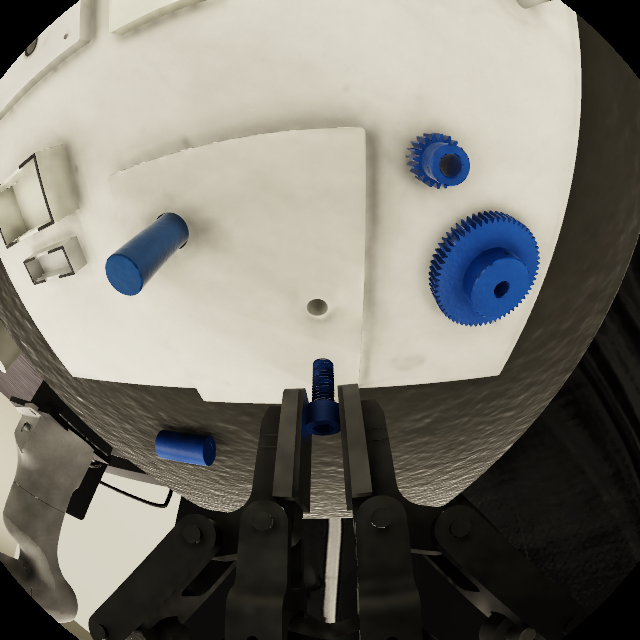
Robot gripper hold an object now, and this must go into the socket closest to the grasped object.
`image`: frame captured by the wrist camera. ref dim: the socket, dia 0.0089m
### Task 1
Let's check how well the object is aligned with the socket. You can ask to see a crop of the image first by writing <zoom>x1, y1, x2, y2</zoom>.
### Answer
<zoom>230, 280, 450, 500</zoom>
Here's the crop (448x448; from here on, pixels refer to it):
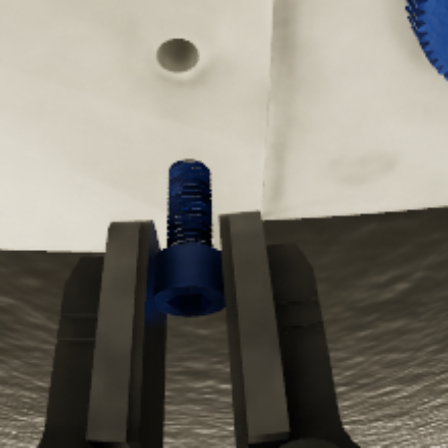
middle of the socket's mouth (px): [177, 56]
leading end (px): [189, 171]
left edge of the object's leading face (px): [168, 171]
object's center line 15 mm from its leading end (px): [189, 241]
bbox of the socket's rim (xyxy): [157, 39, 198, 72]
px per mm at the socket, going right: 4.6
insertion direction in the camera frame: [0.01, -0.63, 0.78]
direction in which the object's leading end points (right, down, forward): [0.00, -0.68, 0.73]
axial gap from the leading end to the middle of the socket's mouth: 29 mm
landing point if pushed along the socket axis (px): [189, 74]

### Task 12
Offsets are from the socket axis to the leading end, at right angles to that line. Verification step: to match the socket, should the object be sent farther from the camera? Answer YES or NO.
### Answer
NO

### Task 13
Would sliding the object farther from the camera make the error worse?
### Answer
Yes

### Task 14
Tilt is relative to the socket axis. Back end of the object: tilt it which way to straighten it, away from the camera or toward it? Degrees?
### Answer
Toward the camera, 3.8°

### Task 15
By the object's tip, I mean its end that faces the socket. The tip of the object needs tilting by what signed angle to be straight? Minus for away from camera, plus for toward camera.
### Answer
-3.8°

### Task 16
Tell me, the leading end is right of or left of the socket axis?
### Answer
right
